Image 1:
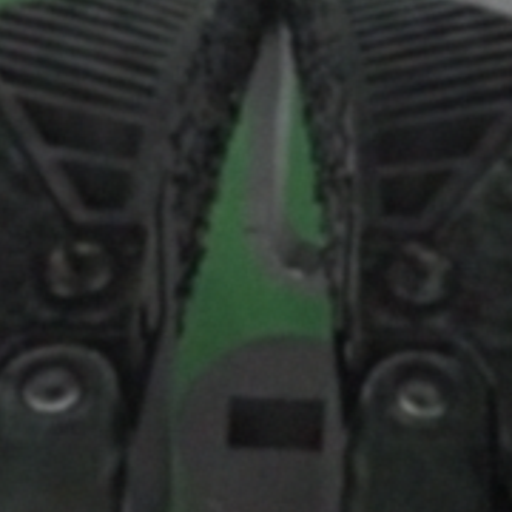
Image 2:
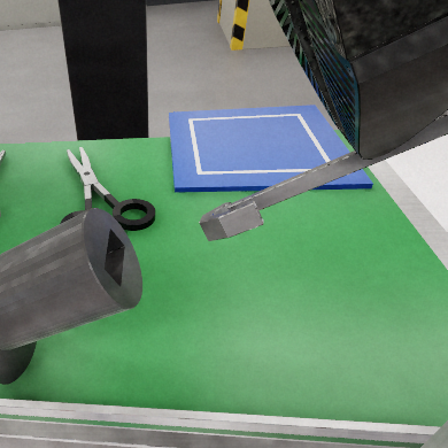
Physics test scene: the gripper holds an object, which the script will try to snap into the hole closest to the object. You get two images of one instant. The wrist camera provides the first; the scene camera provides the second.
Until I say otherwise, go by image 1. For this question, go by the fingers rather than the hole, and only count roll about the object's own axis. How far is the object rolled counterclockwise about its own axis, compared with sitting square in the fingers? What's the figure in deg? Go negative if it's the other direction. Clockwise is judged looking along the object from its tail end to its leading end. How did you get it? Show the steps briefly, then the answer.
Across its leading end, its midline runs from (272, 263) to (332, 287)
Square in the fingers, that would run from (268, 273) to (335, 276)
So it's rolled about 25° clockwise
Answer: -25
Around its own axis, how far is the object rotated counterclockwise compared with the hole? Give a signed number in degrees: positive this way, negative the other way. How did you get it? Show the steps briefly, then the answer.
Across its leading end, its midline runs from (272, 263) to (332, 287)
Matched to the hole, that would run from (268, 273) to (335, 276)
So it's rolled about 25° clockwise
Answer: -25
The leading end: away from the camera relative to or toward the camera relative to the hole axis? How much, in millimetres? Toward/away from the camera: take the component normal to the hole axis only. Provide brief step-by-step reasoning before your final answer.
Image 1: leading end at (302, 275), hole at (290, 423)
Image 2: leading end at (204, 228), hole at (115, 256)
Let g be the gap along the axis, d the offset away from image 1's camera, and s the offset to the right in image 1
s ≈ -0.3 mm
In image 1 it looks 21.7 mm out along the axis: 0.58 g + 0.81 d = 21.7
In image 2 it looks 30.1 mm out along the axis: 0.9 g + 0.24 d - 0.36 s = 30.1
Solving: g = 32.4 mm, d = 3.6 mm
Answer: away, 3.6 mm
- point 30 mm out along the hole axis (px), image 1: (302, 303)
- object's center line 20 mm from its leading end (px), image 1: (310, 180)
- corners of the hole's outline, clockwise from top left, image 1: (228, 395), (354, 400), (355, 452), (224, 448)
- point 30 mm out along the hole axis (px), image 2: (193, 223)
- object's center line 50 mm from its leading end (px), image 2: (383, 155)
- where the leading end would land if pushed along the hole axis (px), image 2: (120, 262)
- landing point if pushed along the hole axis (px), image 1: (290, 405)
